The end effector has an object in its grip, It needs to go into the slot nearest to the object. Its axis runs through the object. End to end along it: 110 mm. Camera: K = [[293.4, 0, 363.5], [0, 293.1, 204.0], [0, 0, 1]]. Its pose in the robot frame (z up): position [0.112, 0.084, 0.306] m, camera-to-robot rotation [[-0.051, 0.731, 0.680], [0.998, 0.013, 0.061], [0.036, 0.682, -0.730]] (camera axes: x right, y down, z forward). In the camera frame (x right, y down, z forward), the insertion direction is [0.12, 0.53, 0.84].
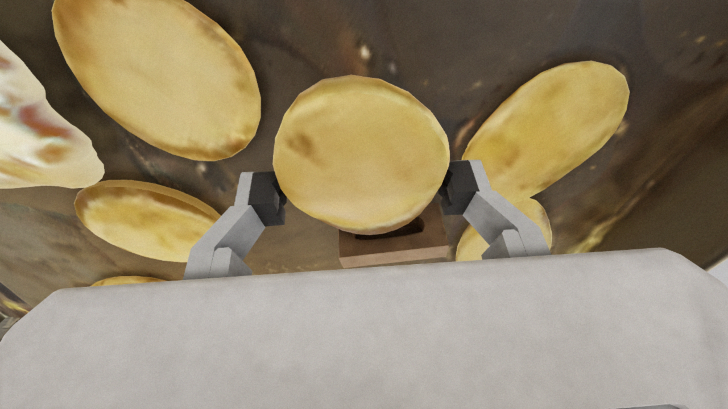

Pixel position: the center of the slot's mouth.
(387, 228)
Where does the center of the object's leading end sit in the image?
(376, 229)
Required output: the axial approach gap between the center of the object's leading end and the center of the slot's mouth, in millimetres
1.3
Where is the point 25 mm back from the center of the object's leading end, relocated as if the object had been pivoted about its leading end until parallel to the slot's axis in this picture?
(371, 208)
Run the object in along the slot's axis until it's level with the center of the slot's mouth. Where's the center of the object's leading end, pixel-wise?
(376, 230)
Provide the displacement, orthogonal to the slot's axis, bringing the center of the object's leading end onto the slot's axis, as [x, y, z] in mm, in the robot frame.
[-1.5, 6.9, -0.7]
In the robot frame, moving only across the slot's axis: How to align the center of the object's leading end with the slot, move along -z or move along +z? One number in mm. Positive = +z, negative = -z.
-0.7
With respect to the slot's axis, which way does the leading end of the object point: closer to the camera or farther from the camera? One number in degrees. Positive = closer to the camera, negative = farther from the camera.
-6
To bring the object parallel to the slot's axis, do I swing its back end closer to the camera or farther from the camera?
farther
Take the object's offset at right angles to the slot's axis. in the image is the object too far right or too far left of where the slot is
too far left
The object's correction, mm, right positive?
7.1 mm
